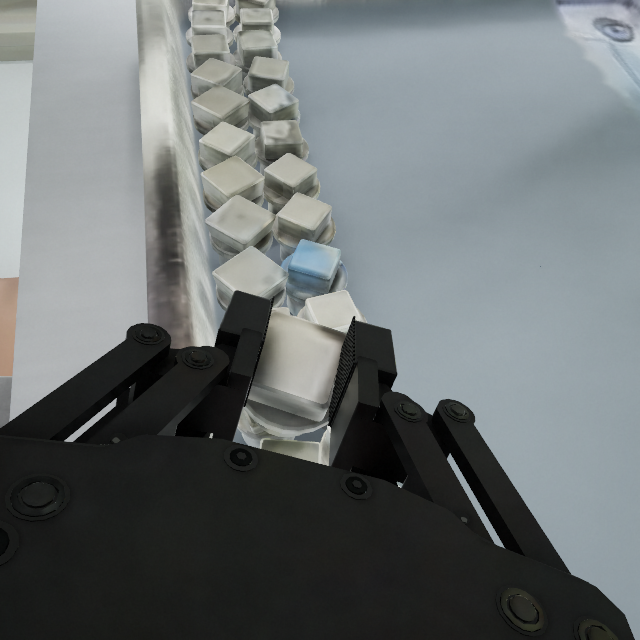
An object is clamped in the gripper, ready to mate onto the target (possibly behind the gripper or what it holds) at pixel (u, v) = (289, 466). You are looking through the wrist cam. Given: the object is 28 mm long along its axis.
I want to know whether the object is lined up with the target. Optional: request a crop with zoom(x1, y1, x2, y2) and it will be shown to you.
zoom(100, 280, 360, 540)
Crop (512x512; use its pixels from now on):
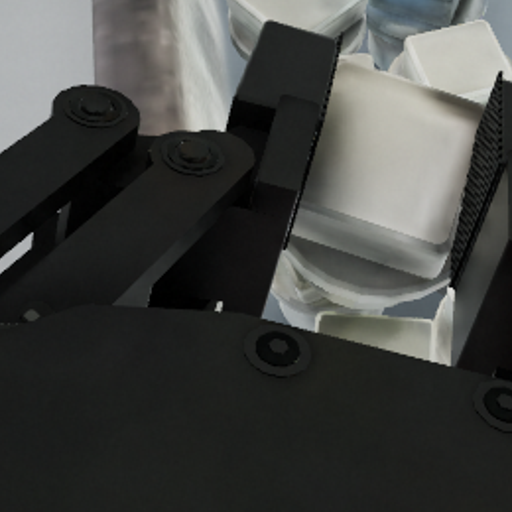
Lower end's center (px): [365, 239]
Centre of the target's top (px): [373, 368]
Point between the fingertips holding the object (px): [403, 97]
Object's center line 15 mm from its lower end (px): [377, 196]
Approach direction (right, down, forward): [-0.08, 0.61, 0.79]
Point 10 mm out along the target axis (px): [376, 338]
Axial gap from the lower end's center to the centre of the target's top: 0.0293 m
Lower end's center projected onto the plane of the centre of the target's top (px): [357, 337]
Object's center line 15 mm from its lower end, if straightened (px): [369, 177]
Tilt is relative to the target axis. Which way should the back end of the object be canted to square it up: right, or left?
It should be canted left.
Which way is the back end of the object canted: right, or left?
It's canted right.
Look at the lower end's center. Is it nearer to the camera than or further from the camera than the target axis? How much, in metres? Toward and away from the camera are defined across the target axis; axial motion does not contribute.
0.0046 m further
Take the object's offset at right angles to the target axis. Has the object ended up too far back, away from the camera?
Yes
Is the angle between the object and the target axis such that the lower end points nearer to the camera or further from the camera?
Further
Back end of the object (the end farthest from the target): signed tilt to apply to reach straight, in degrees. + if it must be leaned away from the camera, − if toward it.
9°
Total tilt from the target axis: 10°
